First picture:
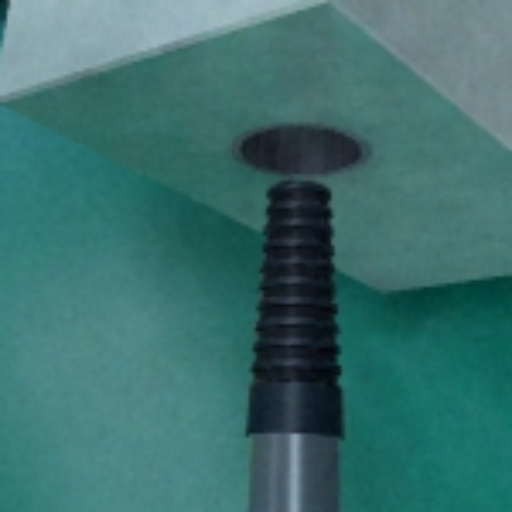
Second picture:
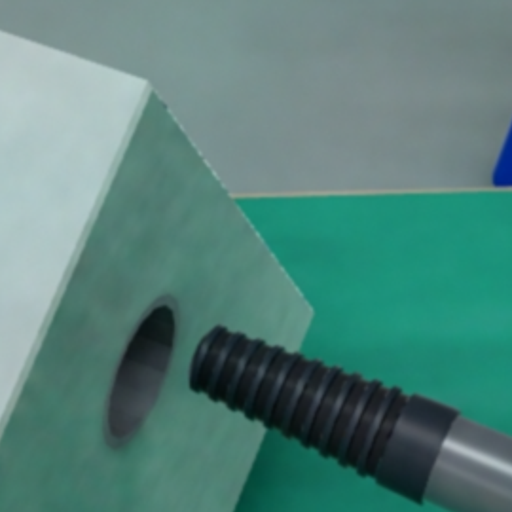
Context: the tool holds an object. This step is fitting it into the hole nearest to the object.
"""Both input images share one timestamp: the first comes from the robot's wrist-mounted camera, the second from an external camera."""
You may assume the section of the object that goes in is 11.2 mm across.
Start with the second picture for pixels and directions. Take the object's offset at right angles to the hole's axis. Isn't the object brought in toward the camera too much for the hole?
Yes
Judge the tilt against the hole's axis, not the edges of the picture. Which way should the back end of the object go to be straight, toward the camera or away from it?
Toward the camera, by 3°.
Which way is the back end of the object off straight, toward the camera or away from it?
Away from the camera, by 3°.
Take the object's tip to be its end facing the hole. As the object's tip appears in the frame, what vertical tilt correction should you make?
Tip tilted down
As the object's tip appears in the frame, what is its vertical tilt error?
Tip tilted up
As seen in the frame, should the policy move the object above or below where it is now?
Below
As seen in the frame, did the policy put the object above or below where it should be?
Above
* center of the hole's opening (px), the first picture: (300, 151)
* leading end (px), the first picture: (299, 185)
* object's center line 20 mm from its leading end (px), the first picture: (296, 342)
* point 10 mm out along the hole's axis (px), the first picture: (299, 219)
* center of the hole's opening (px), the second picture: (142, 371)
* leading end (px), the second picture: (199, 355)
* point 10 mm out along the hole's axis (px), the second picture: (216, 399)
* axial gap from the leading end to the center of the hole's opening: 7.7 mm
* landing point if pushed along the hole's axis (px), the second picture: (141, 333)
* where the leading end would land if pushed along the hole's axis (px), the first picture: (300, 132)
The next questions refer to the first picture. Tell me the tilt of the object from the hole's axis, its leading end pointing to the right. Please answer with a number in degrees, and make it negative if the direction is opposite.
0
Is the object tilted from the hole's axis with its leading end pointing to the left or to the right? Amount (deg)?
0 deg
